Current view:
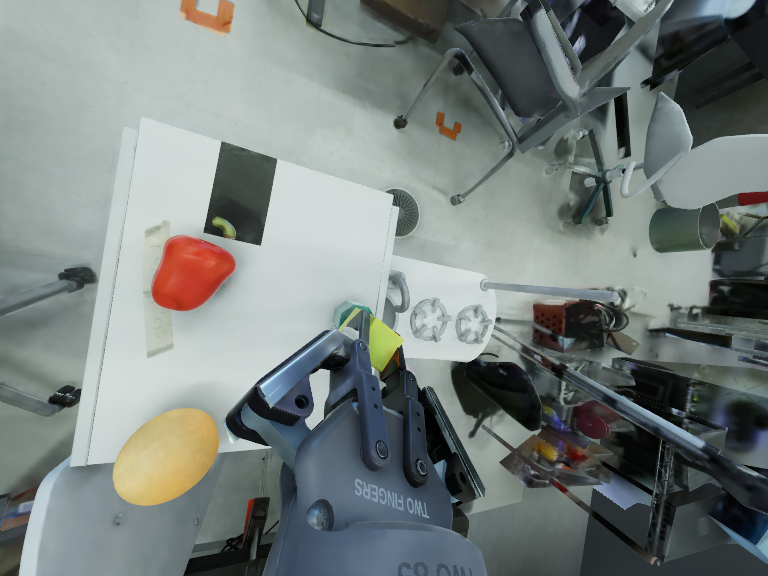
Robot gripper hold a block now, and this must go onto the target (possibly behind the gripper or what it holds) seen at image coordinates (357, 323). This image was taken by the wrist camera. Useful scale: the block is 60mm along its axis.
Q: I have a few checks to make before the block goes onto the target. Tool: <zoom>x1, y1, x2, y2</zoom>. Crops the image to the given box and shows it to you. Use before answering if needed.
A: <zoom>300, 270, 400, 370</zoom>
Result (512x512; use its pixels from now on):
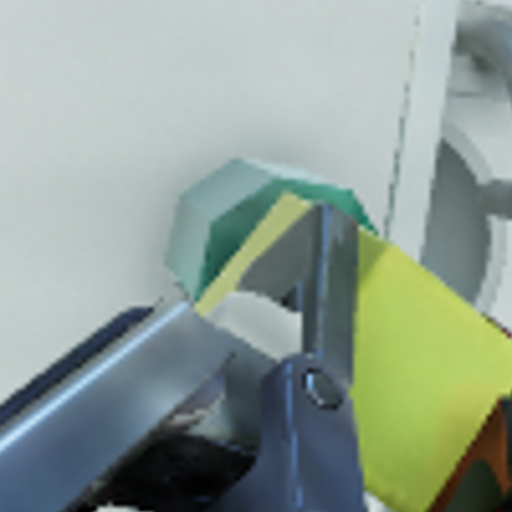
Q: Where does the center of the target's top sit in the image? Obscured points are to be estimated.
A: (296, 275)
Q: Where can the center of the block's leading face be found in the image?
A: (295, 300)
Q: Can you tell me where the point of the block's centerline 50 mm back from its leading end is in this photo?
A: (382, 368)
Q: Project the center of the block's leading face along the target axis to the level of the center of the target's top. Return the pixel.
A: (282, 290)
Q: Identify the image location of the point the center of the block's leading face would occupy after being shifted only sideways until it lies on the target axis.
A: (309, 285)
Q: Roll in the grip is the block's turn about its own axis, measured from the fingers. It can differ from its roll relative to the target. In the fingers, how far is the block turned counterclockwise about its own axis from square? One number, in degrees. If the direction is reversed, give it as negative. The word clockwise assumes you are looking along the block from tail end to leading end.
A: -4.8
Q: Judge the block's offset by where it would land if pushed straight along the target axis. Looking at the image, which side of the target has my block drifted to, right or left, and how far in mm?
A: Left, 2.7 mm
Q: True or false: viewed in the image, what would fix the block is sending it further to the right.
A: True
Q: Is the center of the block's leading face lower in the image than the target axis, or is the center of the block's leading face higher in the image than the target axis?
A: lower
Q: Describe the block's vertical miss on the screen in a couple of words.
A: Too far down
